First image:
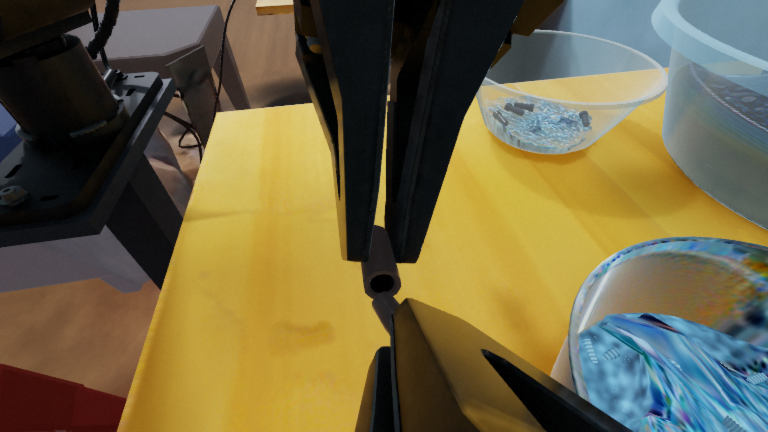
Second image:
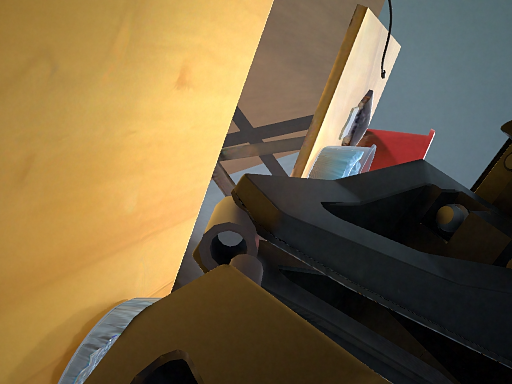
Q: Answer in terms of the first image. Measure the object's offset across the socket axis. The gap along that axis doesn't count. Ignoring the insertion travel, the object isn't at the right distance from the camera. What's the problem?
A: It's too close to the camera.
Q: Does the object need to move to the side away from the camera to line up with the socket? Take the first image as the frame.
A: Yes
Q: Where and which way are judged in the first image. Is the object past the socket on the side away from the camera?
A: No
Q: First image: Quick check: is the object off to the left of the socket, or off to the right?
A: It's off to the left.
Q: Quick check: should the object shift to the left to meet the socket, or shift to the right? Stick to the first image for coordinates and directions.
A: It should shift to the right.
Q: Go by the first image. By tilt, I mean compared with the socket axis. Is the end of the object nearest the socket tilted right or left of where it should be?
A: left
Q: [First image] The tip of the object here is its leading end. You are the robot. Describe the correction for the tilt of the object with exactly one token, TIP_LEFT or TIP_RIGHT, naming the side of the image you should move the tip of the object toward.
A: TIP_RIGHT
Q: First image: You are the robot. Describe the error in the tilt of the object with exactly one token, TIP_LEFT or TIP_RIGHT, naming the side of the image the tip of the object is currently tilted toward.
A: TIP_LEFT
